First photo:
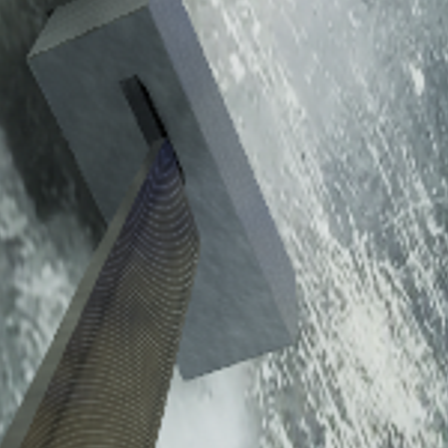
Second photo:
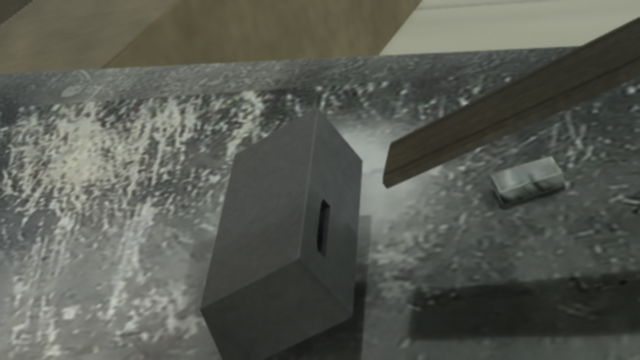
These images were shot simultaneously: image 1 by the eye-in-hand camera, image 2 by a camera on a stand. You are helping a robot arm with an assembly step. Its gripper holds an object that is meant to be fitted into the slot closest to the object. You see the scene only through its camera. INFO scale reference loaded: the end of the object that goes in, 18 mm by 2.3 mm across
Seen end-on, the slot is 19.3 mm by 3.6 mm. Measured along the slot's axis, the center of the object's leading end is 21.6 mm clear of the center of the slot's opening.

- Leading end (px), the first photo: (179, 196)
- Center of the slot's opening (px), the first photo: (155, 134)
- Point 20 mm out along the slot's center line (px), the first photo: (141, 182)
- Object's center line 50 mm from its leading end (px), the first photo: (130, 346)
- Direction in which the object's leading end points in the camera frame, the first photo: [0.13, -0.55, 0.82]
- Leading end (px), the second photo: (388, 164)
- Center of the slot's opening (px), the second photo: (323, 226)
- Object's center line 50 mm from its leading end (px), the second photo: (588, 67)
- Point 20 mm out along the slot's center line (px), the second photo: (393, 190)
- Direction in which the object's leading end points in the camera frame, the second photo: [-0.81, 0.40, 0.44]
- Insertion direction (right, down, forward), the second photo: [-0.81, 0.44, 0.40]
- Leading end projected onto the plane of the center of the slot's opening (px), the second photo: (312, 204)
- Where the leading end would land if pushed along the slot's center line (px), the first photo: (190, 143)
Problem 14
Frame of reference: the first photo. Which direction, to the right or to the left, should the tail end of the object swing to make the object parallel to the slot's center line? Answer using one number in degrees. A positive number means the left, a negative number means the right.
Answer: -2
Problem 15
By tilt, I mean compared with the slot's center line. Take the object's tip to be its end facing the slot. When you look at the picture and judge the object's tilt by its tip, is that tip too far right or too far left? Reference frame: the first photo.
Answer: The tip is too far right.
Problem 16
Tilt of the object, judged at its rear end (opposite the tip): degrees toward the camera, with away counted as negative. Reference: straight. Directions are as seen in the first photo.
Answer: 2°
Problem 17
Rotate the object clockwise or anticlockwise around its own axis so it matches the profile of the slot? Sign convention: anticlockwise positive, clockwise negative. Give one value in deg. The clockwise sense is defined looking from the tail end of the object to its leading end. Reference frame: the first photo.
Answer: +6
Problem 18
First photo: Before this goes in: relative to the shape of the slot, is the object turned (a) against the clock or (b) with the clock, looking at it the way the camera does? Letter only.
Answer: b
